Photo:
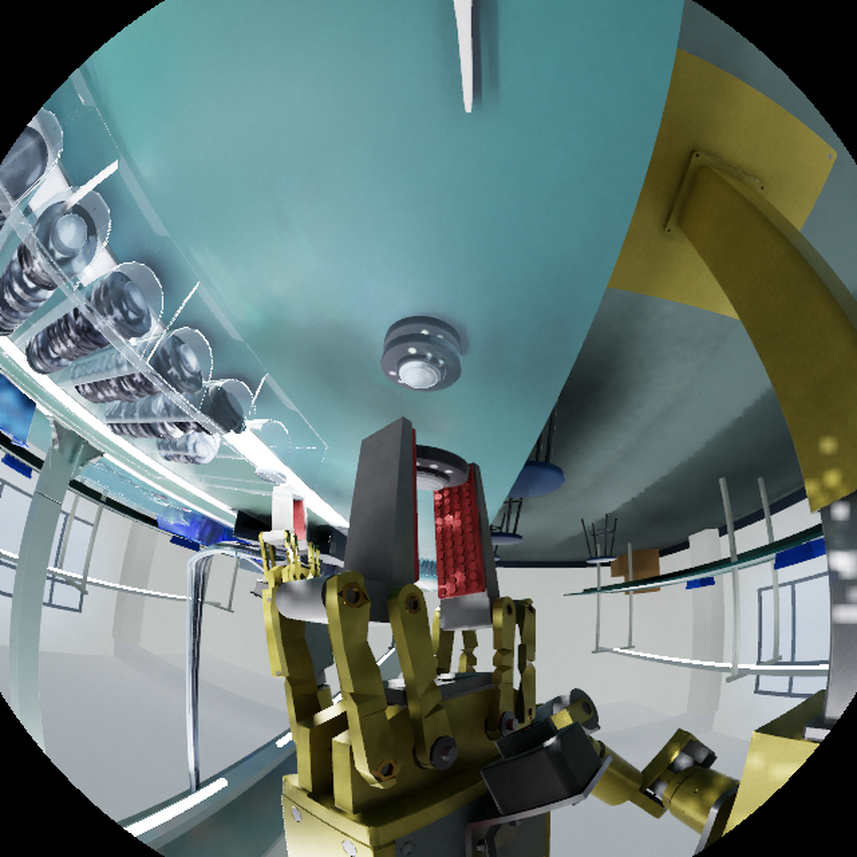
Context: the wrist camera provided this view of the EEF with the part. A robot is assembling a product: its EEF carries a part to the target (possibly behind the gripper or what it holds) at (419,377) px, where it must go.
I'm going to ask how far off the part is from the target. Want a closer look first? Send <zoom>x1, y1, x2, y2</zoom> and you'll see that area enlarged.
<zoom>350, 350, 540, 540</zoom>
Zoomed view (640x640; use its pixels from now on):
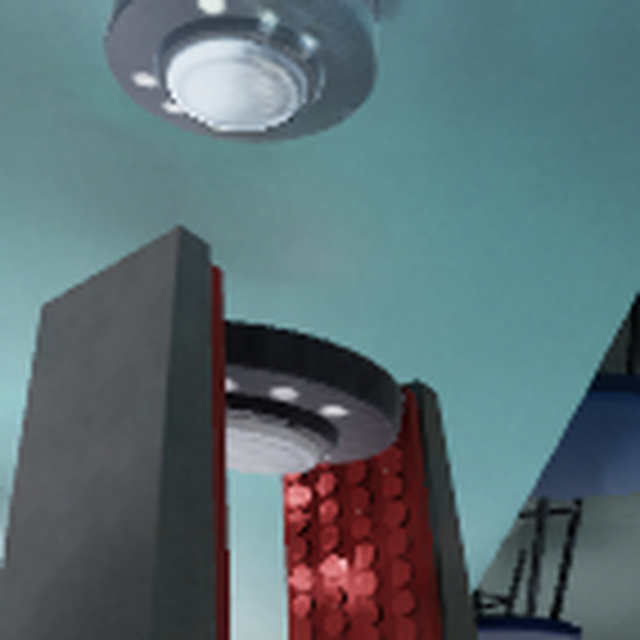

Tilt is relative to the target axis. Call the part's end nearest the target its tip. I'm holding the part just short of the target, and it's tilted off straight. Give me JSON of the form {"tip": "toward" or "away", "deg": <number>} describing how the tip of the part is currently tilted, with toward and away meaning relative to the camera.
{"tip": "toward", "deg": 3}

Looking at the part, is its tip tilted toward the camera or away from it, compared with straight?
toward

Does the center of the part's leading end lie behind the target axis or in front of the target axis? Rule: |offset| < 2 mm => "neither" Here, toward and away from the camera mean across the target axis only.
Behind

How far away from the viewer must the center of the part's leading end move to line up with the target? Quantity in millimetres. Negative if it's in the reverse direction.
-10.3

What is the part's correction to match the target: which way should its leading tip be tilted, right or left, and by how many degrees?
Left, 3 degrees

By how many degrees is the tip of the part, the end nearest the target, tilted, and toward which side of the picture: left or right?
3° to the right

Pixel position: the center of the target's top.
(235, 94)

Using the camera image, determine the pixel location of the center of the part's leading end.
(256, 378)

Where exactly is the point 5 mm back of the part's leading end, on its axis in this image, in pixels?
(250, 417)

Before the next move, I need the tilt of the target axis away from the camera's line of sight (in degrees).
54

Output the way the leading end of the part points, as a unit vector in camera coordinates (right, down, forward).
[0.15, -0.89, 0.42]

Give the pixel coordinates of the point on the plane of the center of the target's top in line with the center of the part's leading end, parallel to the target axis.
(281, 144)

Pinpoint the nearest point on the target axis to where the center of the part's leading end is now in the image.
(204, 338)
